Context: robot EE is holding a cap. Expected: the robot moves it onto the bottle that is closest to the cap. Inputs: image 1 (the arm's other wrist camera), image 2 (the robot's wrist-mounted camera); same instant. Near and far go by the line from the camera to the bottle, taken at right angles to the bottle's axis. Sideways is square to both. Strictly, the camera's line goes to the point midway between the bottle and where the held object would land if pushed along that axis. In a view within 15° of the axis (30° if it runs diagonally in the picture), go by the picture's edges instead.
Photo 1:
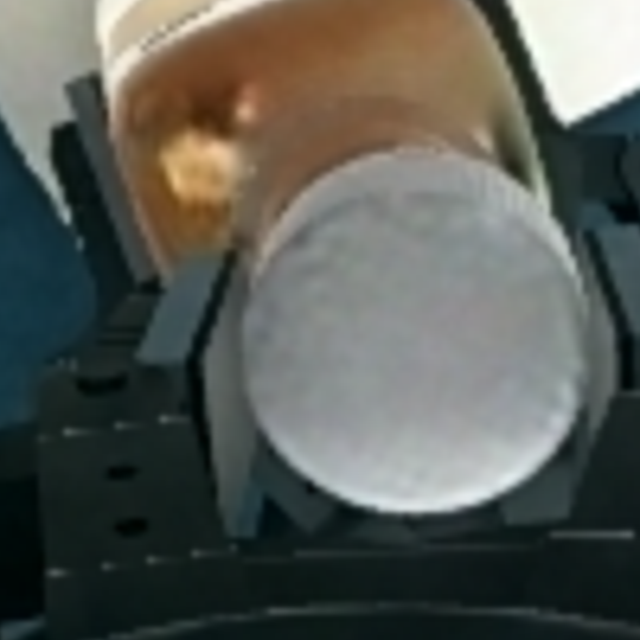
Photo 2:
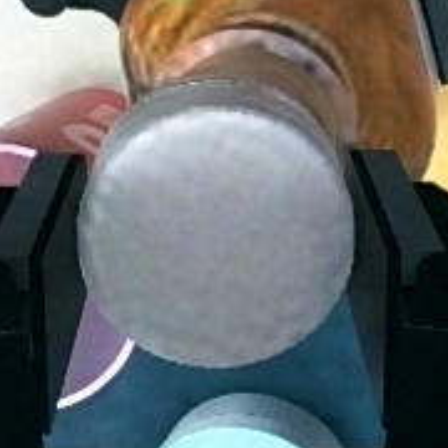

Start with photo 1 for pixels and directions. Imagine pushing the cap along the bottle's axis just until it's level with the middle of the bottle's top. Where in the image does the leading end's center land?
x=386, y=262
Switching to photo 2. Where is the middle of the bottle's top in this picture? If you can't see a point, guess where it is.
x=238, y=155
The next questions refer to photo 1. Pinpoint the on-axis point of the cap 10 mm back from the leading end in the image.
x=416, y=337
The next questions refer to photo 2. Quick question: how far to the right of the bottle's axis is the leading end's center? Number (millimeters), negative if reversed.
0.2
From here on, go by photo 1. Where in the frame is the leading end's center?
x=416, y=306
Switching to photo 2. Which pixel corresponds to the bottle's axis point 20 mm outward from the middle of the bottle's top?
x=212, y=201
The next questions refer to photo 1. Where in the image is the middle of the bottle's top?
x=388, y=262
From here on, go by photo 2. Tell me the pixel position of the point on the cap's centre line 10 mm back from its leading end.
x=216, y=223
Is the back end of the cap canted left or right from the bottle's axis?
right
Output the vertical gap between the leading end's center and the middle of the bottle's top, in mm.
17.8
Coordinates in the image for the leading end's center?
x=216, y=196
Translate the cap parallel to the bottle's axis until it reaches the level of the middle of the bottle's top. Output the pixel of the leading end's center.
x=239, y=155
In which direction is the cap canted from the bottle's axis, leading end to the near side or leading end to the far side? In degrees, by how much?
6.3° to the far side
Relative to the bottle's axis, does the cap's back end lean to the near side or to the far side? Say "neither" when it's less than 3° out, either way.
near side
